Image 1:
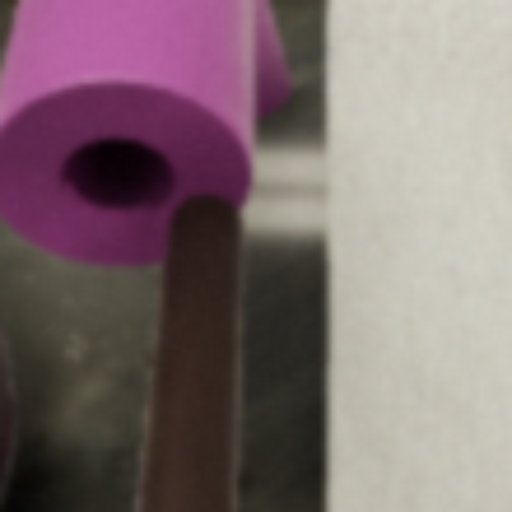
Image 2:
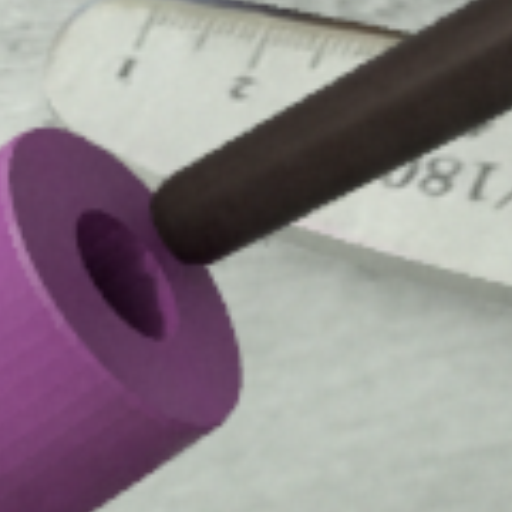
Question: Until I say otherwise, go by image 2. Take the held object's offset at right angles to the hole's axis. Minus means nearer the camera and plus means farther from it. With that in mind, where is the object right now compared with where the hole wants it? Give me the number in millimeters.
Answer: +8.5 mm

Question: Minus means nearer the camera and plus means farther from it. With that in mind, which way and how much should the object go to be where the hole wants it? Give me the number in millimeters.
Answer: -8.5 mm

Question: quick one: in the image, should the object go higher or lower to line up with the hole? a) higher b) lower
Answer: b

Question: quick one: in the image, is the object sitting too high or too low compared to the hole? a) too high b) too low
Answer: a

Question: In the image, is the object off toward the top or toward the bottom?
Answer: Top

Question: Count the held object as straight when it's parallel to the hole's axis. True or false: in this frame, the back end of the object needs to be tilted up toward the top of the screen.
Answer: True
